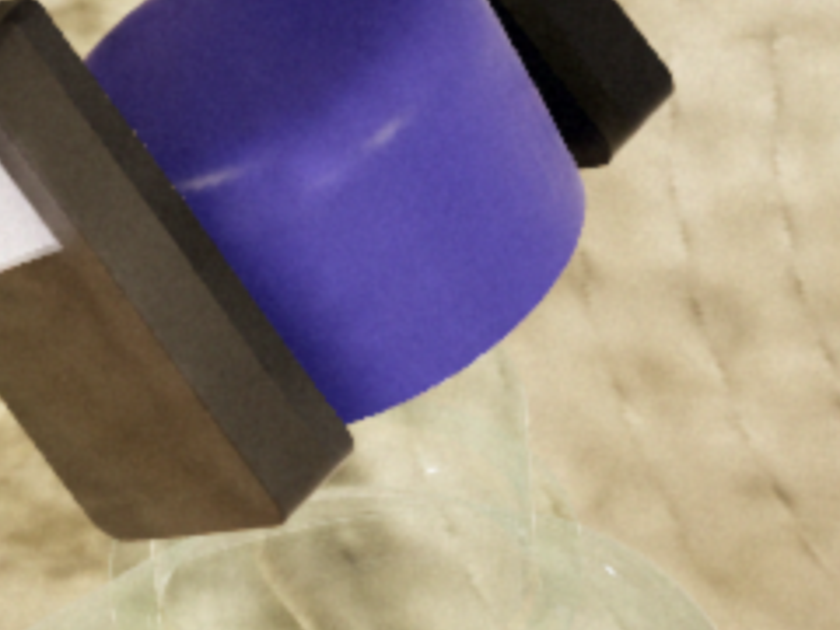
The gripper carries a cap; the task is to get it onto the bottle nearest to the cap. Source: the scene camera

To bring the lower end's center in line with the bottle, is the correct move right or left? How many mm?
2.8 mm left
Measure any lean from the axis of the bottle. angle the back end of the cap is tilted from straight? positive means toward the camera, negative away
-11°
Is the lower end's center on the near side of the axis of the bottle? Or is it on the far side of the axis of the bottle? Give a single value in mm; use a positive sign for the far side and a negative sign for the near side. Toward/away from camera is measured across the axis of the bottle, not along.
+2.5
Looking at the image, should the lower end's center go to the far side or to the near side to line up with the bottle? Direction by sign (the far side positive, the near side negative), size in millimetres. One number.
-2.5
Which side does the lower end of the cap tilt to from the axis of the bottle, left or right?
Right
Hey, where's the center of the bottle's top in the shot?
(333, 417)
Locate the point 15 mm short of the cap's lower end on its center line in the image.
(271, 107)
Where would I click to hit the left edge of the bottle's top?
(137, 434)
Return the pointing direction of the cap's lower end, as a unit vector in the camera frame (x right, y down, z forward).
[0.42, 0.75, 0.51]
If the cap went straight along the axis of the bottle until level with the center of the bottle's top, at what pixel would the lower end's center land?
(374, 387)
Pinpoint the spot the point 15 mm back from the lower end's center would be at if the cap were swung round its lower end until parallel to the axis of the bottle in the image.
(352, 117)
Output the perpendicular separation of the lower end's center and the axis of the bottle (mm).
3.8
